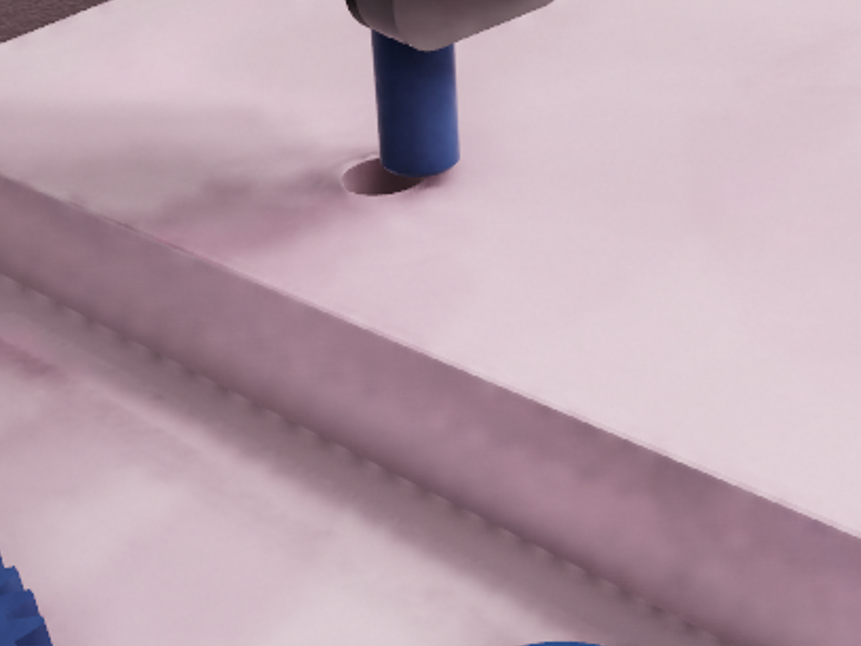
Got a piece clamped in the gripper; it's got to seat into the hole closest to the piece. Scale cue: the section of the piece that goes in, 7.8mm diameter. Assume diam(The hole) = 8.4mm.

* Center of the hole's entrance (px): (384, 174)
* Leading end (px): (420, 162)
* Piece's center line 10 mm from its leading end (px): (414, 64)
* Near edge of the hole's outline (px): (386, 193)
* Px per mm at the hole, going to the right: 10.2
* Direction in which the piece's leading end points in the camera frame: [0.07, 0.89, 0.44]
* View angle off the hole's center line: 65°
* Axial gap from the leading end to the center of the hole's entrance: 1 mm
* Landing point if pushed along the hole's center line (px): (421, 174)
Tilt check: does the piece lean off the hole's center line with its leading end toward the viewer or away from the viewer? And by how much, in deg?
2° toward
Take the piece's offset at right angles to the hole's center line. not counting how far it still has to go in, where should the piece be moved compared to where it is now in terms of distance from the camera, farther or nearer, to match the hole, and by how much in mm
farther, 1 mm
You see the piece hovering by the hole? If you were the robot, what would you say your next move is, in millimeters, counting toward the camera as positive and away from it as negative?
-1 mm
